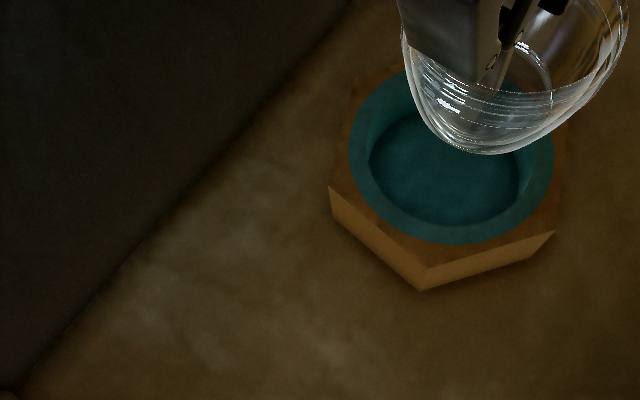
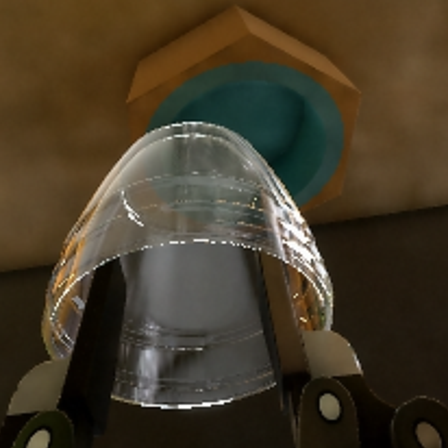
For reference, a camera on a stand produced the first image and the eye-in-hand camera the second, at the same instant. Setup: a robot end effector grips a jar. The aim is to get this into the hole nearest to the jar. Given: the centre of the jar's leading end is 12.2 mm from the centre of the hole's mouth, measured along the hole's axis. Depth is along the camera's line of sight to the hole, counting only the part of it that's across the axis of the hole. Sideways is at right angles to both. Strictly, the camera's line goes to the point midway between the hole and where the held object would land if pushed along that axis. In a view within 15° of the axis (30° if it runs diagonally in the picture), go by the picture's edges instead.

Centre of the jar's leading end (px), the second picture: [192, 179]
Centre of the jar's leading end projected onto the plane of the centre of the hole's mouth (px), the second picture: [192, 162]
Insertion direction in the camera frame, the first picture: [0.08, 0.36, 0.93]
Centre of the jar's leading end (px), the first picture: [482, 96]
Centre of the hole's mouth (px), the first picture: [449, 147]
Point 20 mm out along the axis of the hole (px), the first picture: [455, 128]
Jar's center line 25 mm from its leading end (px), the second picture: [191, 224]
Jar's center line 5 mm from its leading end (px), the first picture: [484, 90]
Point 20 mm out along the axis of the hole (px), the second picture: [252, 183]
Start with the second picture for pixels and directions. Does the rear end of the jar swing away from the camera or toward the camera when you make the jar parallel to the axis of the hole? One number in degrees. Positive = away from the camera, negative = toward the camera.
+1
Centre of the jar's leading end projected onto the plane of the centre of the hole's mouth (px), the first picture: [478, 108]
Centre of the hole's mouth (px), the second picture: [245, 154]
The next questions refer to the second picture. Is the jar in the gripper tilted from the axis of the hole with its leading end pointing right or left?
Right
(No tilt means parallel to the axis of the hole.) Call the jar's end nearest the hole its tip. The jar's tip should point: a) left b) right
a
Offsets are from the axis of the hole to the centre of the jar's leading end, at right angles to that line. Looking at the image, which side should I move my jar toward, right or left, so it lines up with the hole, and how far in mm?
Right, 26.4 mm
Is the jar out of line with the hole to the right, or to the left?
left
